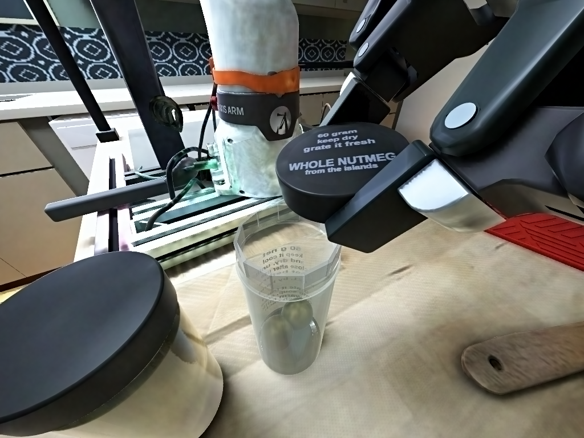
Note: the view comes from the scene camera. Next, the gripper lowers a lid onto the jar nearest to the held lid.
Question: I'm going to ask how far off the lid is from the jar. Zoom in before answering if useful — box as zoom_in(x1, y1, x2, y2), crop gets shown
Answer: zoom_in(200, 60, 500, 360)
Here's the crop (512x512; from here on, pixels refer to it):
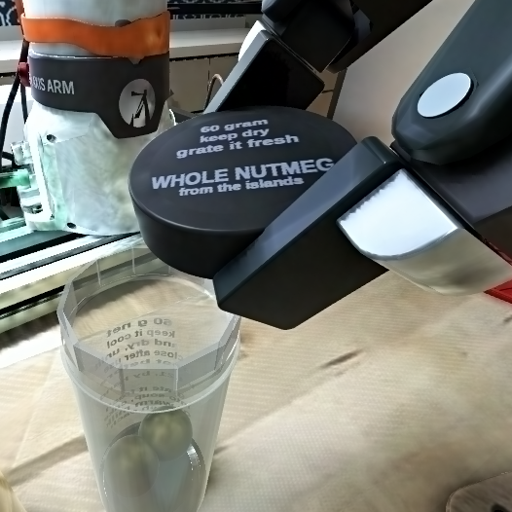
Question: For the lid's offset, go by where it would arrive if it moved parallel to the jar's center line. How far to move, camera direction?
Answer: 19 mm toward the camera.
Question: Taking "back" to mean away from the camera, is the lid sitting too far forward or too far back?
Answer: too far back
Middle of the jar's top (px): x=150, y=294
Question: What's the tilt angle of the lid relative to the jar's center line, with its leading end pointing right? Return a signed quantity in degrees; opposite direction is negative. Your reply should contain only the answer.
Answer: +9
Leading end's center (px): x=236, y=204
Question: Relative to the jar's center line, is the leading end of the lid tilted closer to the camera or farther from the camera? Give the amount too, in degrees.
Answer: Farther, 12°
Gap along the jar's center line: 16 mm
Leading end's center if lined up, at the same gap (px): x=148, y=239
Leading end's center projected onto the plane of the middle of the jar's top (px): x=228, y=256
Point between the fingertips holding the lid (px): x=218, y=231
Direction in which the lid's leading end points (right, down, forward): [0.19, 0.65, 0.73]
